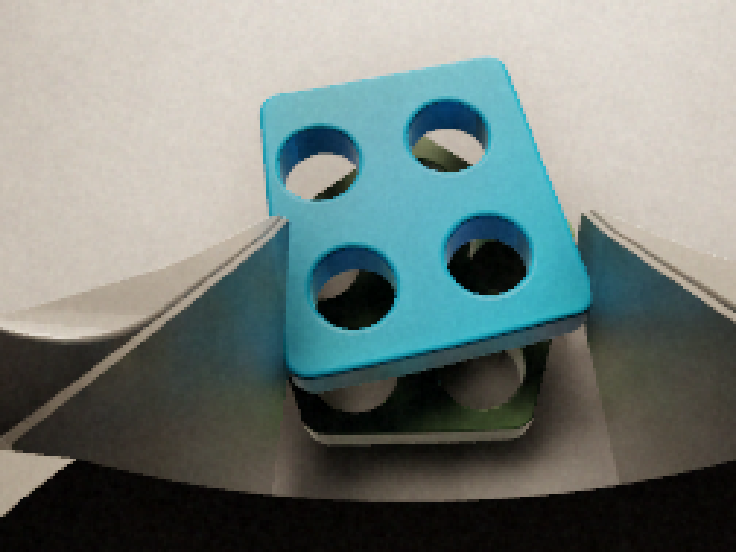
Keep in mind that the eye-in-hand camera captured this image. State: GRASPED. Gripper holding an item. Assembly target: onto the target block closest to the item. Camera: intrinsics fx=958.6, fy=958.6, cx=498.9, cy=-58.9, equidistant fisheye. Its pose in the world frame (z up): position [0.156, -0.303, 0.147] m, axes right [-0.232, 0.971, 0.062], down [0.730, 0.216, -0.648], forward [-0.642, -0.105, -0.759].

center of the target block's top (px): [414, 288]
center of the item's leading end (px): [409, 226]
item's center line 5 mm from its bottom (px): [408, 212]
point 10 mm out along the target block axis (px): [413, 264]
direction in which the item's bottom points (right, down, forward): [-0.05, 0.66, 0.75]
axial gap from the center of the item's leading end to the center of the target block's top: 0.56 cm
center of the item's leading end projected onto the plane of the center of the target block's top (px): [409, 240]
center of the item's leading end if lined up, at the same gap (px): [414, 275]
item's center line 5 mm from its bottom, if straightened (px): [408, 213]
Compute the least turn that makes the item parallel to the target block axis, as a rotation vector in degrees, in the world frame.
[-1, 0, 0]
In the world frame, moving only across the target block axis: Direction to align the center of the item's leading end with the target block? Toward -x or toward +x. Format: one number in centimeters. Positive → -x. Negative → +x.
-0.74
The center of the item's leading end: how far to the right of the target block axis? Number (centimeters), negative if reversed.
-0.04
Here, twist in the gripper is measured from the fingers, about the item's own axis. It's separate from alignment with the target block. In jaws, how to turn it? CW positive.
+12.8°
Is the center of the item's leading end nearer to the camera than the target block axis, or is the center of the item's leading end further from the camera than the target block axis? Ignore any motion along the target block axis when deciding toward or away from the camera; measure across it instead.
further
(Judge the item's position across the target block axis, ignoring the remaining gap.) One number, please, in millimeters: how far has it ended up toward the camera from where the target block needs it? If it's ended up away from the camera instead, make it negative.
-7.9 mm
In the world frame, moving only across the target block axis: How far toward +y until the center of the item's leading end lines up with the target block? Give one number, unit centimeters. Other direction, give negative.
0.28
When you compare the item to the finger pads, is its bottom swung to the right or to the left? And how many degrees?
0.0 degrees
